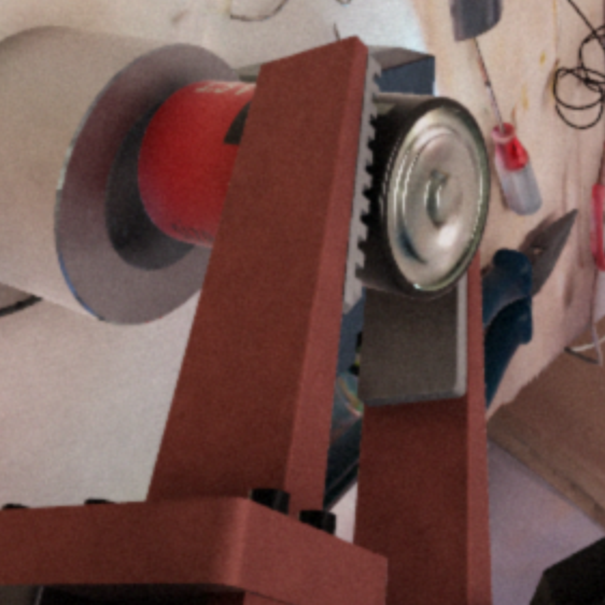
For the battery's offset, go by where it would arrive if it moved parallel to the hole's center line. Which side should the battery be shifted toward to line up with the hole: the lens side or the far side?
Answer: the lens side
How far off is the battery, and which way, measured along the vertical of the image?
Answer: 5.6 mm toward the top
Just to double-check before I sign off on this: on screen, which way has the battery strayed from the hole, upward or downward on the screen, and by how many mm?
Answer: Upward, 5.6 mm
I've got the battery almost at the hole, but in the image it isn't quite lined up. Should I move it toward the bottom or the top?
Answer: bottom
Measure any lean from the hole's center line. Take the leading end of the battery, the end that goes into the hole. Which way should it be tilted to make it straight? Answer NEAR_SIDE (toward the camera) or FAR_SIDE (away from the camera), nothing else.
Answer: NEAR_SIDE
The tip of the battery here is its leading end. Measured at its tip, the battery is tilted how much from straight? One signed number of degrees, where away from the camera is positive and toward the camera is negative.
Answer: +10°
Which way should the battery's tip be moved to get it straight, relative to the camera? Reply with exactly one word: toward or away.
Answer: toward
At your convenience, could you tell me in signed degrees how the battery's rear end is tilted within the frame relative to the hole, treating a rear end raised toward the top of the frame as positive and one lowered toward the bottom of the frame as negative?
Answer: +2°
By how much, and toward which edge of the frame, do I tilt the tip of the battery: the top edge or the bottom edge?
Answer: 2° toward the top edge
